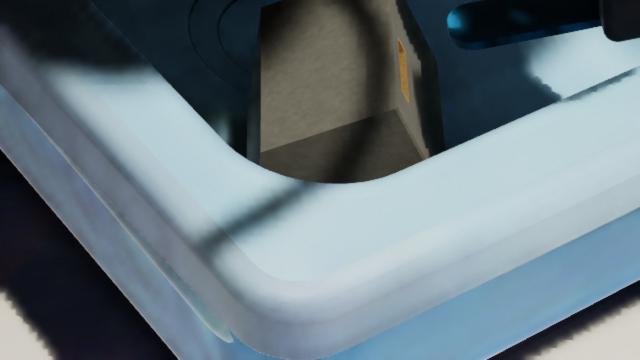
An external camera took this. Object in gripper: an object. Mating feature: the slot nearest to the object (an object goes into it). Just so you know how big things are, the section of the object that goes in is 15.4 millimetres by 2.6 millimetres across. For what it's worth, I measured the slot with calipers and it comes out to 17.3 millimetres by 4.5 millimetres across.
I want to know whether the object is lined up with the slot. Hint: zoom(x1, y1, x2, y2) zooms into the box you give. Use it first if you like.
zoom(310, 0, 640, 330)
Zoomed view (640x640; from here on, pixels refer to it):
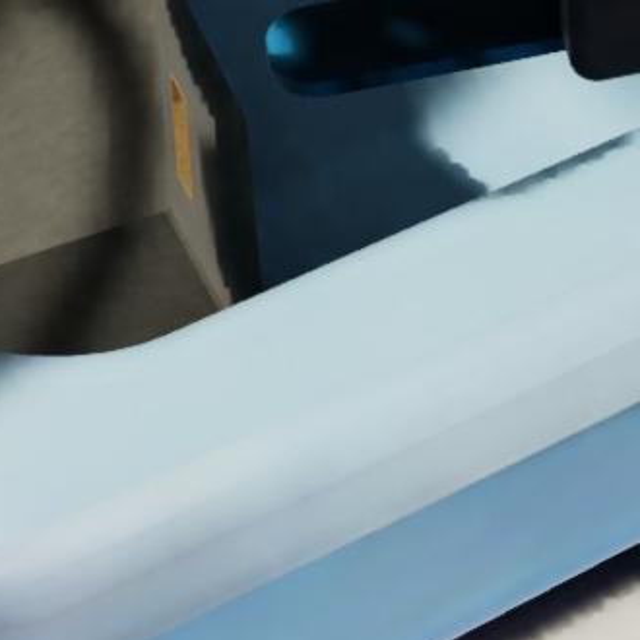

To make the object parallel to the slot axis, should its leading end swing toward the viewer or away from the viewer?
away

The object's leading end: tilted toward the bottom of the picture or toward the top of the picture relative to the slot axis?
up
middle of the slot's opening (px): (181, 135)
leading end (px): (267, 59)
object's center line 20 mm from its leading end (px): (432, 28)
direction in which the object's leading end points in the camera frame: [-0.98, 0.18, 0.05]
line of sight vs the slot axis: 78°
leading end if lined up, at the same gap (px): (281, 102)
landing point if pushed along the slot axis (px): (168, 92)
